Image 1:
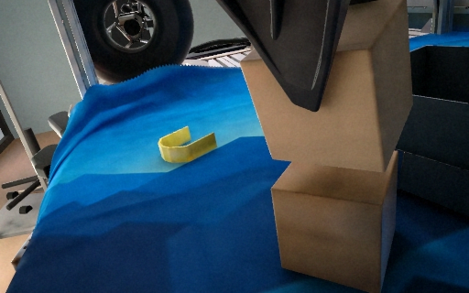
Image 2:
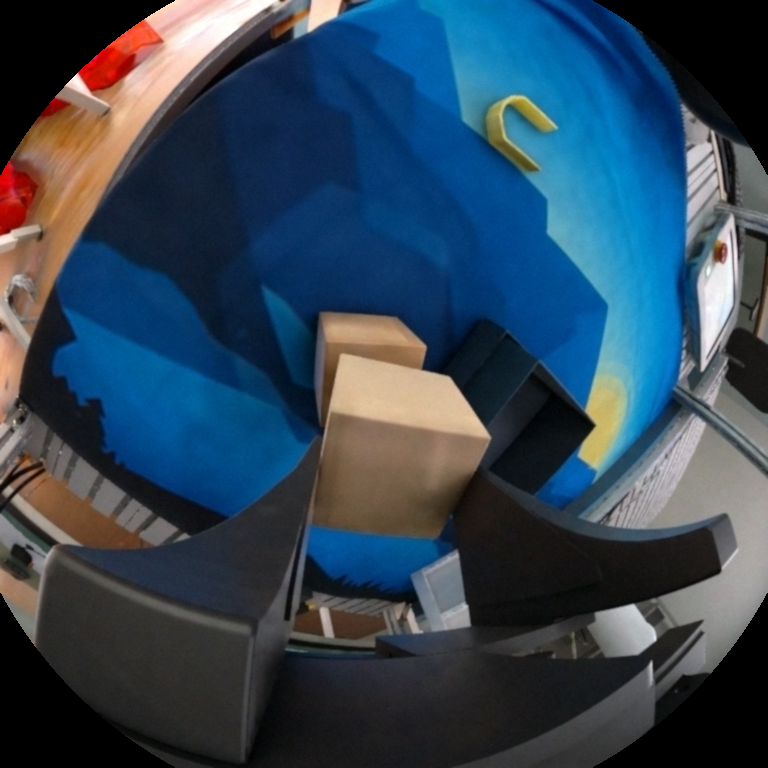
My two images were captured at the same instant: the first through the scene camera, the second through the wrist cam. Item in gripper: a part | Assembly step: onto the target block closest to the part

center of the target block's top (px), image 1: [336, 168]
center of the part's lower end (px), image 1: [342, 132]
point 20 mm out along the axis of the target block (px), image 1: [335, 137]
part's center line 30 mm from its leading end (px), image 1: [333, 84]
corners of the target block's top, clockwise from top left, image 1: [305, 142], [398, 150], [382, 206], [269, 188]
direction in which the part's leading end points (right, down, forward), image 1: [0.32, 0.79, 0.51]
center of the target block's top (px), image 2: [371, 388]
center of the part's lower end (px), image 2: [383, 414]
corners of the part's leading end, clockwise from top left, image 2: [340, 352], [450, 376], [417, 463], [322, 448]
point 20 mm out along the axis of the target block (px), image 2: [380, 406]
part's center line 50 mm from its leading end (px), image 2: [392, 474]
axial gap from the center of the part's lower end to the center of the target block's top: 23 mm
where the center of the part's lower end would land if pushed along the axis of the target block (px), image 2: [373, 393]
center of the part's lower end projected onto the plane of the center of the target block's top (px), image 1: [343, 168]
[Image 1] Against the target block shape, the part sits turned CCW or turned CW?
CW
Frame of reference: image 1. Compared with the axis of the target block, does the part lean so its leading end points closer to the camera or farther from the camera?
farther
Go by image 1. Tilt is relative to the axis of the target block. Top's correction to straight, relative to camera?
10° away from the camera.
